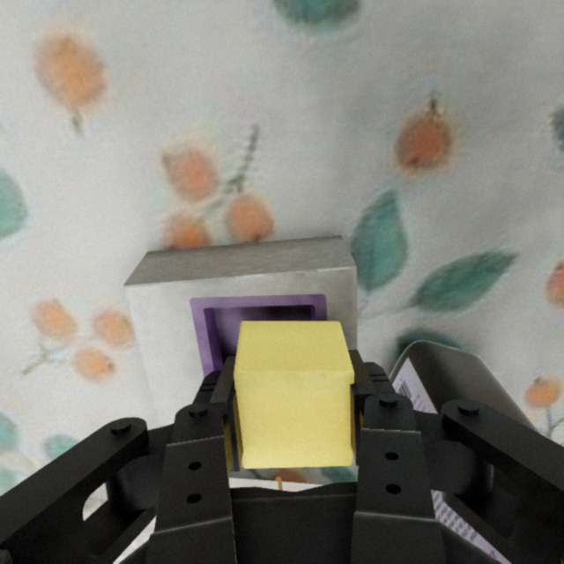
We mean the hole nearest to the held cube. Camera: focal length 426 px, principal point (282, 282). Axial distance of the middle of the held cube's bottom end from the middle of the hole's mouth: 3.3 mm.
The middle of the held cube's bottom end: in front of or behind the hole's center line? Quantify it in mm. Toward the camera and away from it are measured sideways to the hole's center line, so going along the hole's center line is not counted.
3.3 mm behind
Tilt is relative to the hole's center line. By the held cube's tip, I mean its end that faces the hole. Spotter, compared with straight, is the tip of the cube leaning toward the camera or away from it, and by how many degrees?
Away from the camera, 4°
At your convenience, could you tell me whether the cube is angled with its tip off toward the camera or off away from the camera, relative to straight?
Away
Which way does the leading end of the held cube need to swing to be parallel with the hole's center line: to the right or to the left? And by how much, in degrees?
2° left
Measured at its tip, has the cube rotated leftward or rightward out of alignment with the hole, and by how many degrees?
Rightward, 2°
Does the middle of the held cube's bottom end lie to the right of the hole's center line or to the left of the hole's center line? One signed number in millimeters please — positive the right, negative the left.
10.6
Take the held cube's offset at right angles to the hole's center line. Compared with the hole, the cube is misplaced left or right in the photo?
Right
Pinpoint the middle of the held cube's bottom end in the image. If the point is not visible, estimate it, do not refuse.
(293, 363)
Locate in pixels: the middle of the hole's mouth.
(264, 352)
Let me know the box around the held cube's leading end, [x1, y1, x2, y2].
[240, 315, 341, 408]
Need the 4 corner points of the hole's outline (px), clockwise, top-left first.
(203, 309), (314, 299), (319, 392), (219, 400)
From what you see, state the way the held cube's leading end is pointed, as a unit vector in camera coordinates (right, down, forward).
[0.00, -0.35, 0.94]
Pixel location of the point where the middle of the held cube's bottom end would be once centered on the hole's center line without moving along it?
(264, 357)
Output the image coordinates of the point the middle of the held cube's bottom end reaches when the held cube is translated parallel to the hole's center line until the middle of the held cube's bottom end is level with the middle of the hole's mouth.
(292, 358)
